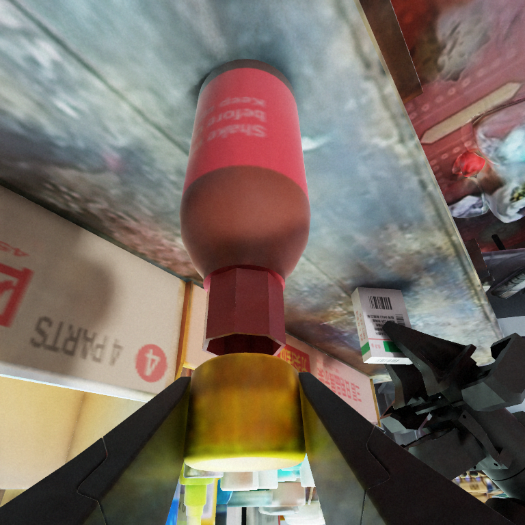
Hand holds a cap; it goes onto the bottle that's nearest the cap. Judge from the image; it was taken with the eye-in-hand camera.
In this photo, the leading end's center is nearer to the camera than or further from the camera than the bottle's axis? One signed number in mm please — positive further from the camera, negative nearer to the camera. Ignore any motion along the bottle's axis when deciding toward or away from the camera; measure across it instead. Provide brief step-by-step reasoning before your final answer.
Leading end at (245, 371), bottle at (243, 347)
Gap along the axis ≈ 7.8 mm
Pushed straight on, it lands at (245, 347)
Its miss has a component of 0.1 px nearer to the camera
Scale that way ≈ 1.02 px/mm
Offset = 0.1 / 1.02 = 0.1 mm
So: -0.1
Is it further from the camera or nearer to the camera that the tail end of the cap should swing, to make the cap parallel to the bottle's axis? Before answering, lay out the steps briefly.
If it were straight, the cap would be seen about 74° from end-on
It's seen about 70° from end-on
Its tail end leans 74 - 70 = 4° nearer to the camera, so its leading end points further from the camera
So: further
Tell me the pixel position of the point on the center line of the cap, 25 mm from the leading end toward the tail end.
(245, 459)
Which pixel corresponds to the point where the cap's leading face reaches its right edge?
(295, 370)
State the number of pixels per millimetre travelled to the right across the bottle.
3.0
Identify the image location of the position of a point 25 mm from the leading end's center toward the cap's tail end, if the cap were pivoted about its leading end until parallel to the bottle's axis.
(244, 460)
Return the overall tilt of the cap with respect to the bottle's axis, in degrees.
4°
